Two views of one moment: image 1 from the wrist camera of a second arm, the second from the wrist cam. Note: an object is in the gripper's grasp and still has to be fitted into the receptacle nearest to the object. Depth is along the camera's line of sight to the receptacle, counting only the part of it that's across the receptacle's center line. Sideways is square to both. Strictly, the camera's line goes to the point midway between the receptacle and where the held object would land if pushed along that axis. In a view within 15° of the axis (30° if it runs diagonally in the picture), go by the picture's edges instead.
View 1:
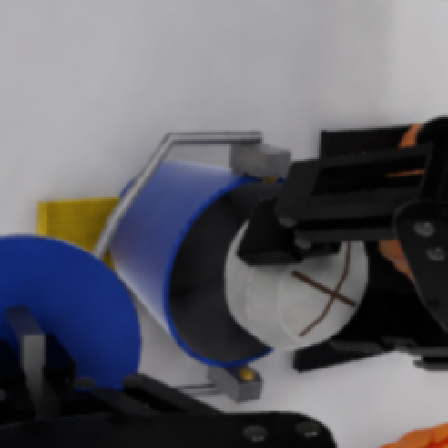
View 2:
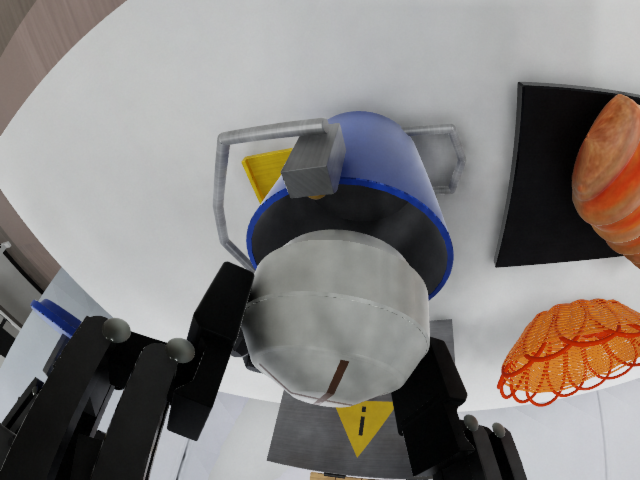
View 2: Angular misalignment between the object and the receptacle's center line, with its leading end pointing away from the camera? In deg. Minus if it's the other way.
-1
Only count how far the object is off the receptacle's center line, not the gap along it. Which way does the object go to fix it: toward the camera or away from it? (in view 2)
Away from the camera, 8 mm.
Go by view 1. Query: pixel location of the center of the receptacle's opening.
(250, 274)
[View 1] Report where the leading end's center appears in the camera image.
(272, 259)
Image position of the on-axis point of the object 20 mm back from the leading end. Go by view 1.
(307, 279)
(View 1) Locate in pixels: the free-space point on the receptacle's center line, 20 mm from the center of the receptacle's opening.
(283, 293)
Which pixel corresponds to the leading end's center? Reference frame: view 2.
(343, 276)
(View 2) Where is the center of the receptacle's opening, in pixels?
(347, 267)
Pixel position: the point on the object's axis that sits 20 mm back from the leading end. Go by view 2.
(332, 343)
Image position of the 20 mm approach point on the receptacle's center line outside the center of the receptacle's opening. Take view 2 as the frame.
(338, 323)
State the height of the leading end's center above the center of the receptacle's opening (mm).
10
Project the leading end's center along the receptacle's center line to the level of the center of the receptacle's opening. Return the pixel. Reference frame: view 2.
(347, 250)
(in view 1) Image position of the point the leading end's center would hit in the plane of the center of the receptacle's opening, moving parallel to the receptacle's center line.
(256, 251)
